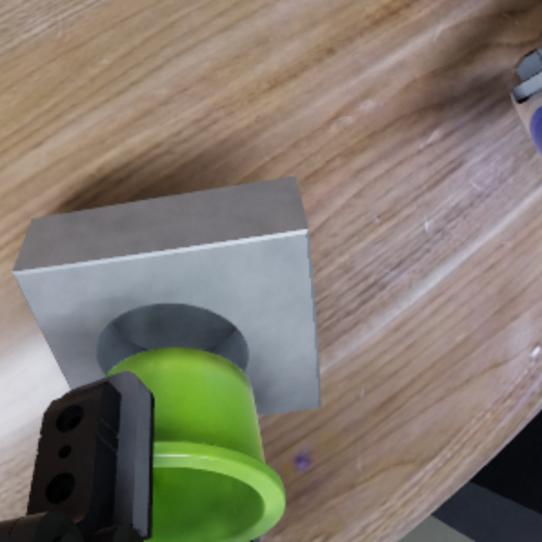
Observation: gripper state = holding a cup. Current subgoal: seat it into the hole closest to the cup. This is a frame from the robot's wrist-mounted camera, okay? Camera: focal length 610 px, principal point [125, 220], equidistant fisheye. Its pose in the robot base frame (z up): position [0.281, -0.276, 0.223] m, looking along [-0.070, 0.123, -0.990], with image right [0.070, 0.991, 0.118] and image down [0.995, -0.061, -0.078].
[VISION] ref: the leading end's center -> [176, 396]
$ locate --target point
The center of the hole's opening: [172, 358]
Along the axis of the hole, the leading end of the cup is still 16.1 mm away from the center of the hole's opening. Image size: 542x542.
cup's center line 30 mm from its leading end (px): [173, 495]
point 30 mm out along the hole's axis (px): [166, 445]
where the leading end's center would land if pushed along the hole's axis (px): [179, 351]
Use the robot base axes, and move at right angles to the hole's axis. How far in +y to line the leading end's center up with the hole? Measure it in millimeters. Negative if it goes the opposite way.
-1.7
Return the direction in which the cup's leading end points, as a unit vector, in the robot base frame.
[-0.63, 0.21, -0.74]
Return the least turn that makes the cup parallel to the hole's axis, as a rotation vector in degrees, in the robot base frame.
[1, 0, -1]
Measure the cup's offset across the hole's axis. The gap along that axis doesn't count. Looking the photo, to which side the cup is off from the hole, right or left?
Right
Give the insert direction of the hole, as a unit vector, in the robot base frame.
[-0.64, 0.23, -0.74]
